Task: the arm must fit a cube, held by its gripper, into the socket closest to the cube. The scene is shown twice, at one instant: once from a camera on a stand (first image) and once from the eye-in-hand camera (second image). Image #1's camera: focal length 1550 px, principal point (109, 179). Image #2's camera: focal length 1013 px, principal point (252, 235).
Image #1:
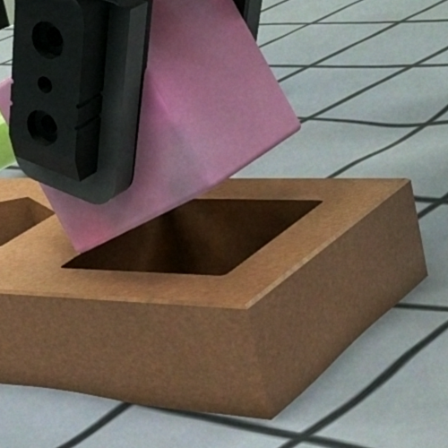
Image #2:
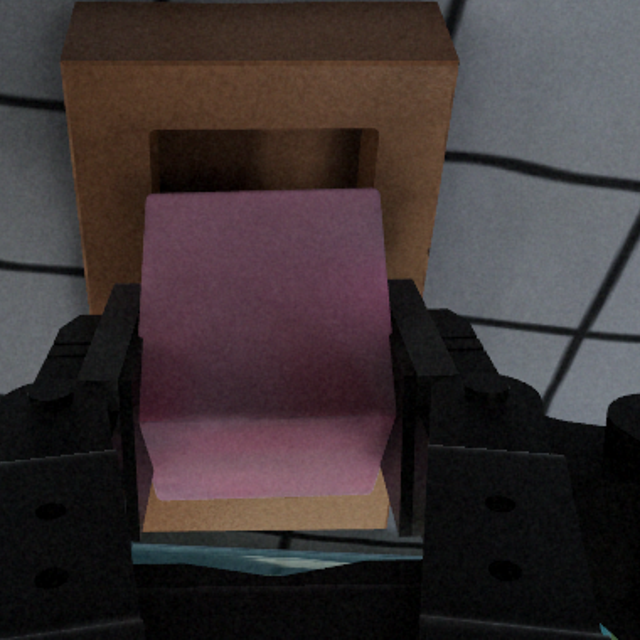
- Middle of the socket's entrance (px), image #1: (192, 233)
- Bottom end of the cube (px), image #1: (191, 191)
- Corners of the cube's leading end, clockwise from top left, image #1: (75, 256), (173, 193), (306, 126), (212, 189)
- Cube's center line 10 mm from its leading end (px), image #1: (164, 143)
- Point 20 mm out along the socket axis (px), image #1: (170, 131)
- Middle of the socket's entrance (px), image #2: (261, 225)
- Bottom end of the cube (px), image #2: (262, 249)
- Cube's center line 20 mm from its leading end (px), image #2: (266, 367)
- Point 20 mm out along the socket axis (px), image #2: (265, 307)
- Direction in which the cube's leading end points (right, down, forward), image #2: [-0.02, -0.86, 0.51]
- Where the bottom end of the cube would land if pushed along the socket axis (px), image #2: (261, 216)
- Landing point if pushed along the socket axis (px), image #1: (200, 233)
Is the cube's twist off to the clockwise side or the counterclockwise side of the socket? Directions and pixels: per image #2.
counterclockwise
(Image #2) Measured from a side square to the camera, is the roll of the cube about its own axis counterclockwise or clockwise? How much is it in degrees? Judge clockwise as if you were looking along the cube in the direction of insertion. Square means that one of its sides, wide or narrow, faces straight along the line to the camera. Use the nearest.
0 degrees
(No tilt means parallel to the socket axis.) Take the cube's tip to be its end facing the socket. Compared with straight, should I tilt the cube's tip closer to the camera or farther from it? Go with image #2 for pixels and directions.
Farther from the camera.
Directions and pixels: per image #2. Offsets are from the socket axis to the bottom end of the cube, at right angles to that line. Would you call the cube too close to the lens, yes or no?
Yes
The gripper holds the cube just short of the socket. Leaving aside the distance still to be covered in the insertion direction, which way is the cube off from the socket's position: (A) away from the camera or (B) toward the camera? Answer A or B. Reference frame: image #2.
B
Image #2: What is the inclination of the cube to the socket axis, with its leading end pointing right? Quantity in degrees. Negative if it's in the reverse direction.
1
